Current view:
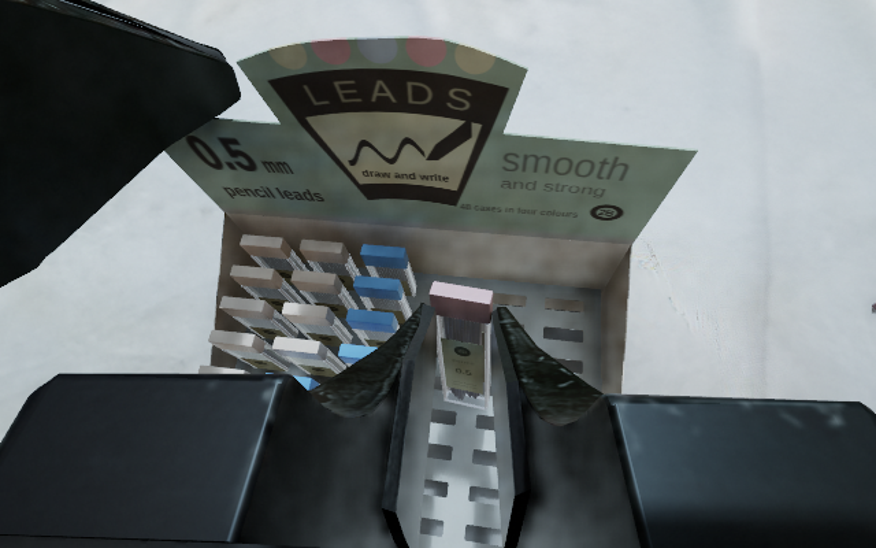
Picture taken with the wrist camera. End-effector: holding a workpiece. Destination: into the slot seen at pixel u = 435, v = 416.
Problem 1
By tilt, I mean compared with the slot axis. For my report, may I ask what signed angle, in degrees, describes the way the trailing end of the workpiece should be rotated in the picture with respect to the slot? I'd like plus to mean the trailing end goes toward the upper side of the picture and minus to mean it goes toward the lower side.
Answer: -14.9°

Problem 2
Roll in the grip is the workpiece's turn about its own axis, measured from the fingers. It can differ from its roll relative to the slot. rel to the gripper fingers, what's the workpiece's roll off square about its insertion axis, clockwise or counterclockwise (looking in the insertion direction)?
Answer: clockwise

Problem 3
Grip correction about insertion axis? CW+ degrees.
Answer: -12.2°

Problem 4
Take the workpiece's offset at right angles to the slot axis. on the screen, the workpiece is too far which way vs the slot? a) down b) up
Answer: b

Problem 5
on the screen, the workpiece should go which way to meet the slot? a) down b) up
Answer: a

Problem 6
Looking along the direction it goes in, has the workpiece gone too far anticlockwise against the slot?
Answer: No

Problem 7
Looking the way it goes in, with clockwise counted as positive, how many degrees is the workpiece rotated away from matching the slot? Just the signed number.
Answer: +6.1

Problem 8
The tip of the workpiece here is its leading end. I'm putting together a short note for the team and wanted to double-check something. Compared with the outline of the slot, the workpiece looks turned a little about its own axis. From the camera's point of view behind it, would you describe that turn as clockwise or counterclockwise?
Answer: Clockwise

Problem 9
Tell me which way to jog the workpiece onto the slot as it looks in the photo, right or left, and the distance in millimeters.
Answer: Left, 13.8 millimeters

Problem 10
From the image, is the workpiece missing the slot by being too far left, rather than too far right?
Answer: No
